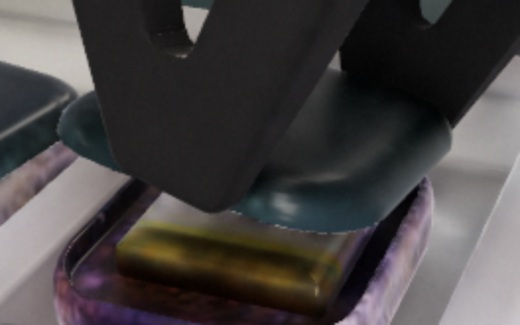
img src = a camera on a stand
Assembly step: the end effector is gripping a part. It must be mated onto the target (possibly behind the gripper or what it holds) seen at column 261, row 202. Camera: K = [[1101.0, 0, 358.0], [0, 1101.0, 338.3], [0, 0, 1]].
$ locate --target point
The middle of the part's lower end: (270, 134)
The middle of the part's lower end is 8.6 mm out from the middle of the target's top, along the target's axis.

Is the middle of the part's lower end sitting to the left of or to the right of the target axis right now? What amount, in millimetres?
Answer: 1 mm right
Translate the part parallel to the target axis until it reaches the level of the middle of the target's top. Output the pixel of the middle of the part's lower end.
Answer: (272, 195)
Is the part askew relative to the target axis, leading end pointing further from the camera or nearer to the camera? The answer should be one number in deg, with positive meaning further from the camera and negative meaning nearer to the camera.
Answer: -7
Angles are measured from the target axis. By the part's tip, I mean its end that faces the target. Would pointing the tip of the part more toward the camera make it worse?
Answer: Yes
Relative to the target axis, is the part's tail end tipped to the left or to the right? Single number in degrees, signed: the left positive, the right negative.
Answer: -11
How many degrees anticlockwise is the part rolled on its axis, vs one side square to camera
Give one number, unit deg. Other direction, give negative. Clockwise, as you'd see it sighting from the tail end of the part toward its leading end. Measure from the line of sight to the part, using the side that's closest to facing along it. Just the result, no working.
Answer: -21
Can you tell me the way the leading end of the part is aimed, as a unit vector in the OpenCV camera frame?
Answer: [-0.20, 0.84, 0.50]
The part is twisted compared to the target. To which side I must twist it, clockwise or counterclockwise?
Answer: Counterclockwise
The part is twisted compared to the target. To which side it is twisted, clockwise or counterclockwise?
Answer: Clockwise
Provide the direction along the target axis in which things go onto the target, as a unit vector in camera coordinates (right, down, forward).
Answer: [-0.02, 0.78, 0.62]
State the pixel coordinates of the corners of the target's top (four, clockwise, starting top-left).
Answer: (210, 131), (398, 165), (324, 289), (108, 243)
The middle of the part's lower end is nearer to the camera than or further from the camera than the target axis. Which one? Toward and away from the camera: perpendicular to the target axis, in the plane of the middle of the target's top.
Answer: further
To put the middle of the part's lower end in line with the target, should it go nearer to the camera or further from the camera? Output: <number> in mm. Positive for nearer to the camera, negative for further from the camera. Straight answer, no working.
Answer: 2
